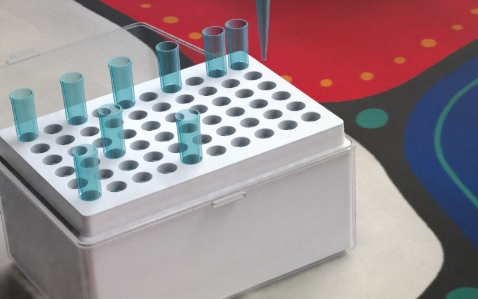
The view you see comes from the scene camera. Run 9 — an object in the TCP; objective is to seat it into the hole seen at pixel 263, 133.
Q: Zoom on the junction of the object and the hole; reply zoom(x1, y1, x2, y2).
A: zoom(140, 0, 350, 210)
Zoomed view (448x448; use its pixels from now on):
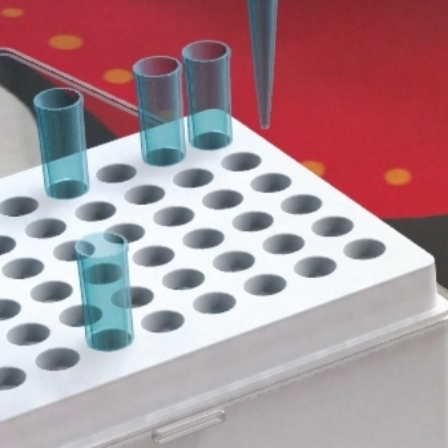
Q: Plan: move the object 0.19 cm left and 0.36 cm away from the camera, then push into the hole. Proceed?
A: No. That move goes the wrong way. Swing the object's top 2° left and 3° toward the camera, pivoting on its lower end. Move the object 0.19 cm left and 0.36 cm toward the camera. Then guide it straight in.
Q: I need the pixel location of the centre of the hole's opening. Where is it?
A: [264, 284]
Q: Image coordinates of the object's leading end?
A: [264, 127]
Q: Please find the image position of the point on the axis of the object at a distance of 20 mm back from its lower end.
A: [262, 20]
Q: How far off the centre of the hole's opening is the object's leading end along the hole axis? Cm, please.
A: 2.94 cm
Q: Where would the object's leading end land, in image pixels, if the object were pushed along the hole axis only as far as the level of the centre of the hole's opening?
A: [274, 274]
